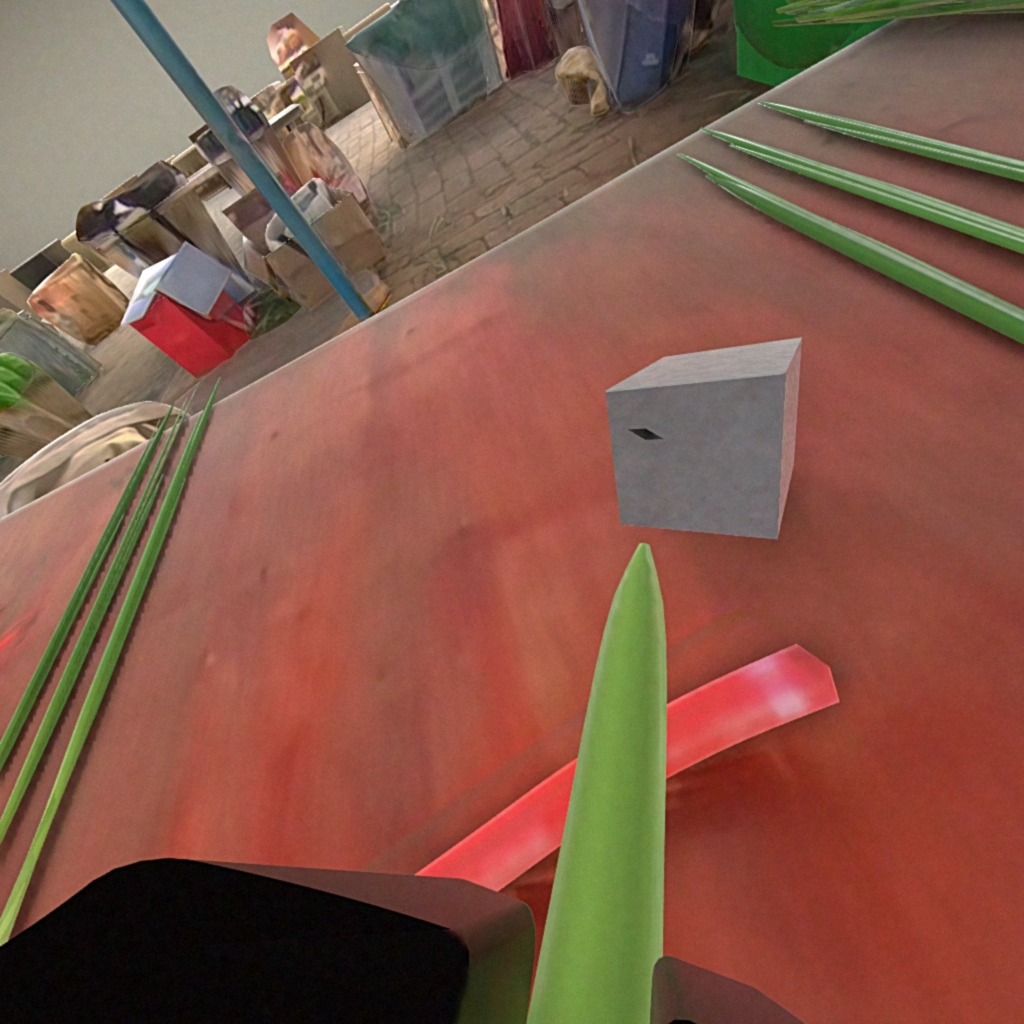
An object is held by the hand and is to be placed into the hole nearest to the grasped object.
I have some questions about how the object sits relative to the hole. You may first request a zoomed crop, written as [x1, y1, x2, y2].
[440, 330, 850, 740]
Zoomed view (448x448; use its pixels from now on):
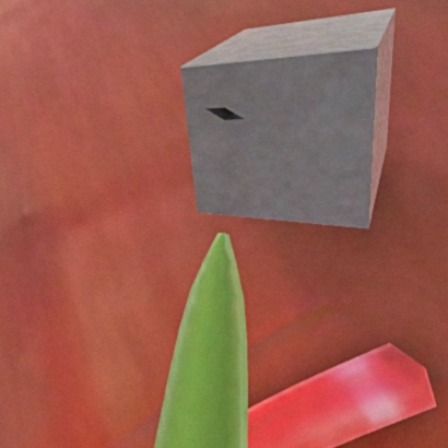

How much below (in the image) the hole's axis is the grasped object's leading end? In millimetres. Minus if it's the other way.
+6.1

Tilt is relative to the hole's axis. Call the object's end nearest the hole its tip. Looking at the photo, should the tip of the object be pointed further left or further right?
It should be pointed further right.

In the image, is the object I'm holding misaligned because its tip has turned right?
No
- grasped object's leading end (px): (223, 232)
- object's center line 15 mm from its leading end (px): (215, 309)
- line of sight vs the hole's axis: 24.9°
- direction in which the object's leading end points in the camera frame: [0.32, -0.47, 0.83]
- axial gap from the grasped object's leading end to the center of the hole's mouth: 25.9 mm
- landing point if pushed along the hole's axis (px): (273, 158)
